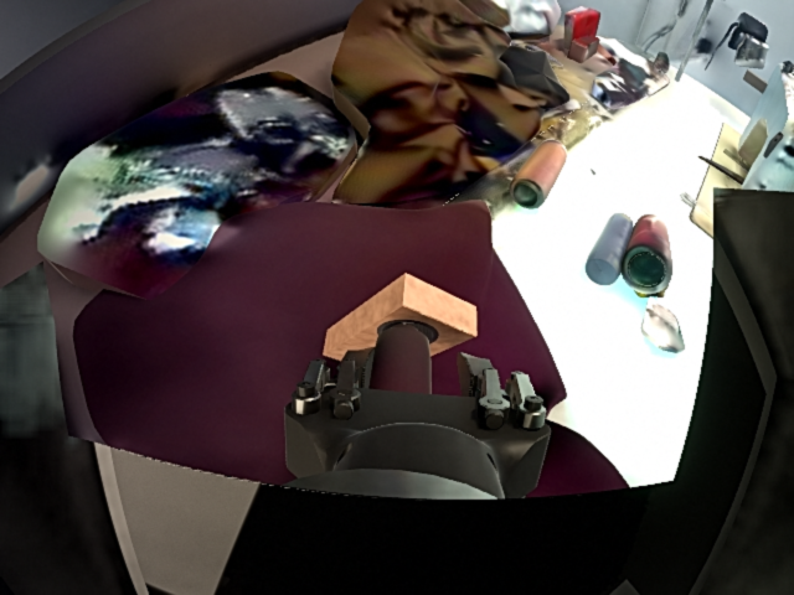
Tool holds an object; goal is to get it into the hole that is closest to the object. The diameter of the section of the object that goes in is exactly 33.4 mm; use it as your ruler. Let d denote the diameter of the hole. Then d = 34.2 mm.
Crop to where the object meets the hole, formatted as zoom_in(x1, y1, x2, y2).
zoom_in(310, 270, 470, 430)
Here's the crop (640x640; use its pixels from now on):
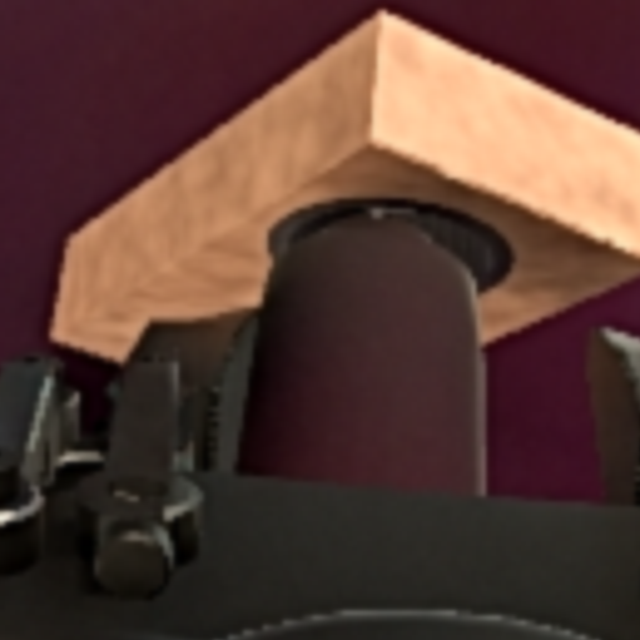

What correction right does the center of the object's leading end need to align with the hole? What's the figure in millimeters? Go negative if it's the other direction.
2.4

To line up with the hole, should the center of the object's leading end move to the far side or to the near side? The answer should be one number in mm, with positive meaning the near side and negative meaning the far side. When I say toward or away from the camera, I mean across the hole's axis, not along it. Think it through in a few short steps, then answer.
Leading end at (375, 248), hole at (389, 255)
Gap along the axis ≈ 6.6 mm
Pushed straight in, it lands at (378, 210)
Its miss has a component of 43.6 px to the near side
Scale that way ≈ 2.75 px/mm
Offset = 43.6 / 2.75 = 15.9 mm
Answer: -15.9

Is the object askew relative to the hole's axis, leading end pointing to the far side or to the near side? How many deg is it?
Far side, 13°
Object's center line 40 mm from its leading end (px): (356, 470)
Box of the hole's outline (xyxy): [287, 207, 493, 297]
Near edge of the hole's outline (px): (394, 208)
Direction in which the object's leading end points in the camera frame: [0.08, -0.72, 0.69]
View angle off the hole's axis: 64°
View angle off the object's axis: 51°
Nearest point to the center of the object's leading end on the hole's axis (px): (386, 291)
